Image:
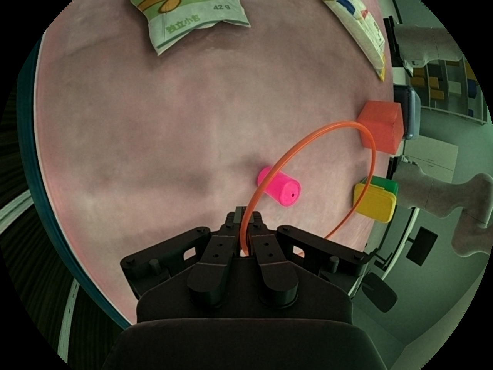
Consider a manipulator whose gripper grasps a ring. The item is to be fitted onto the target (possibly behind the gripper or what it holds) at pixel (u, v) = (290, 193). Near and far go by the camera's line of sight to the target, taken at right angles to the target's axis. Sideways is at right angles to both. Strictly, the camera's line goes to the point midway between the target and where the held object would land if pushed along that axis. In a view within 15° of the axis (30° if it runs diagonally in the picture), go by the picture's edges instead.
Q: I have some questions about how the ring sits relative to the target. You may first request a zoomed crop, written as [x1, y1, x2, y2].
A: [180, 80, 420, 320]
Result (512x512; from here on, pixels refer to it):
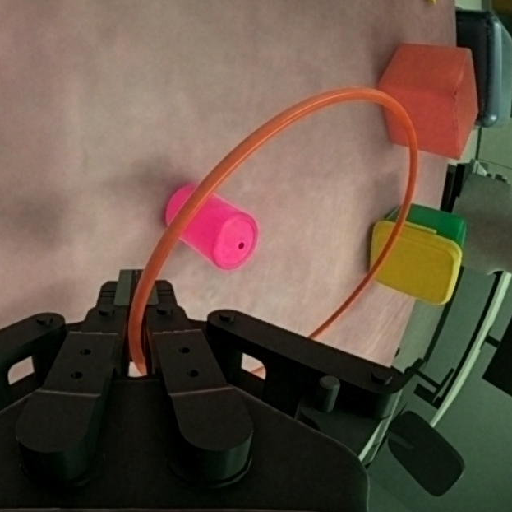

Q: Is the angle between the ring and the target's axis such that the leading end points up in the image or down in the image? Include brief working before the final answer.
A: Leading end at [300, 268]
10 mm back along its center line: [317, 285]
If it were straight, that would be at [319, 279]
The difference has a component of 6.4 px down in the image
At about 2.67 px/mm, that's 6.4 / 2.67 = 2.4 mm
Its tail end leans asin(2.4 / 10) = 14° that way, so its leading end points up in the image
Final answer: up
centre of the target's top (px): [236, 242]
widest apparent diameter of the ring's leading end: 369 px
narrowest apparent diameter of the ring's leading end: 190 px
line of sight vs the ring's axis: 64°
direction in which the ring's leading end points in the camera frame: [-0.39, -0.55, 0.74]
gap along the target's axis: 35.9 mm
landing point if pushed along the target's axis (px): [242, 237]
